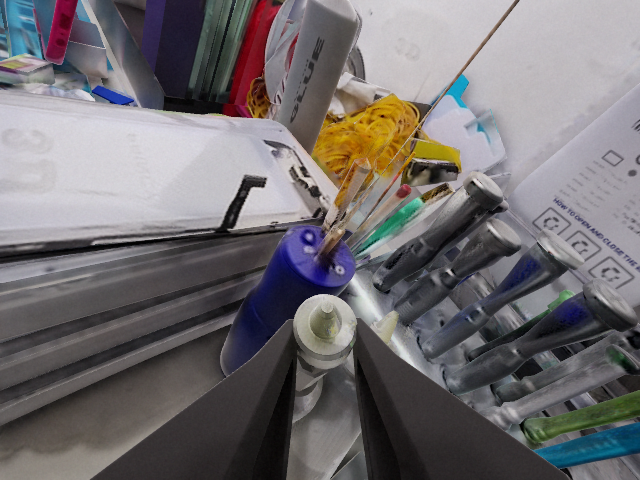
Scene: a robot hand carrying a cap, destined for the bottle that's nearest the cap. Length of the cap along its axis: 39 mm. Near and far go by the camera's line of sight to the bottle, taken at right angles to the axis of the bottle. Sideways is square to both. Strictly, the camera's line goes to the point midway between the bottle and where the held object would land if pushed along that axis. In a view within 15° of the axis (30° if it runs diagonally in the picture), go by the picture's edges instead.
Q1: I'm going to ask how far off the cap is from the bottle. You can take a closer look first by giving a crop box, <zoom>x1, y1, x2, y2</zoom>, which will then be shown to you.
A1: <zoom>220, 250, 440, 470</zoom>
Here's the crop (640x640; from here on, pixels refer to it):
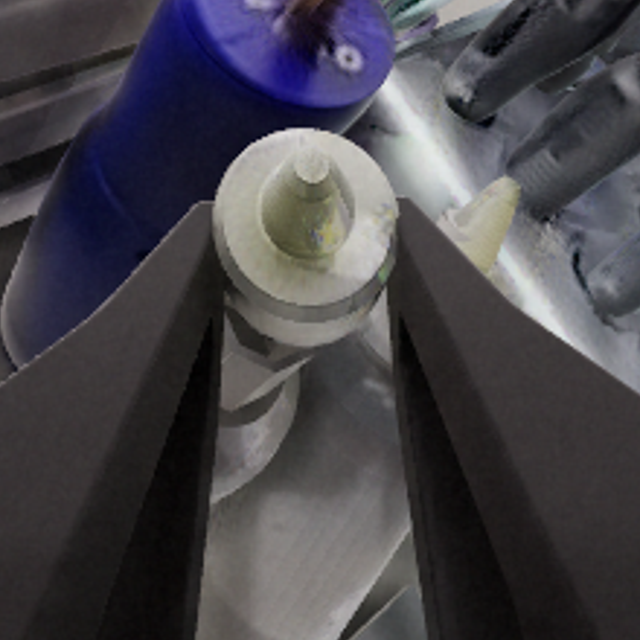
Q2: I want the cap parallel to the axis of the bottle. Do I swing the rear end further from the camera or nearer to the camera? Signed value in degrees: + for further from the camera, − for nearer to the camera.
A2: 25
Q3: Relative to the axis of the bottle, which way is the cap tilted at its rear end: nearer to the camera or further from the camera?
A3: Nearer
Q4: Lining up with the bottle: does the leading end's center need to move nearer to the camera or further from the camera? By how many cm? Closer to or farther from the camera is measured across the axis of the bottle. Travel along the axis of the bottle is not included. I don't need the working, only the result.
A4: Further, 0.1 cm
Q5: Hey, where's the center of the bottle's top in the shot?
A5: (270, 308)
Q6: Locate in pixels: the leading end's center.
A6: (301, 260)
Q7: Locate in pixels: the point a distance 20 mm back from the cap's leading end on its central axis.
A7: (302, 217)
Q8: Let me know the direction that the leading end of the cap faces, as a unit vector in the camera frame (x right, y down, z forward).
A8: [0.00, 0.54, 0.84]
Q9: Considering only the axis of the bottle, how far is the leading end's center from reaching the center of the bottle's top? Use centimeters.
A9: 1.6 cm
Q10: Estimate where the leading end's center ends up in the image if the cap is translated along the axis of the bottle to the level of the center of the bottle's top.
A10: (257, 304)
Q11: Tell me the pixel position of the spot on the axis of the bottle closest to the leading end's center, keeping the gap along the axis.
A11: (315, 264)
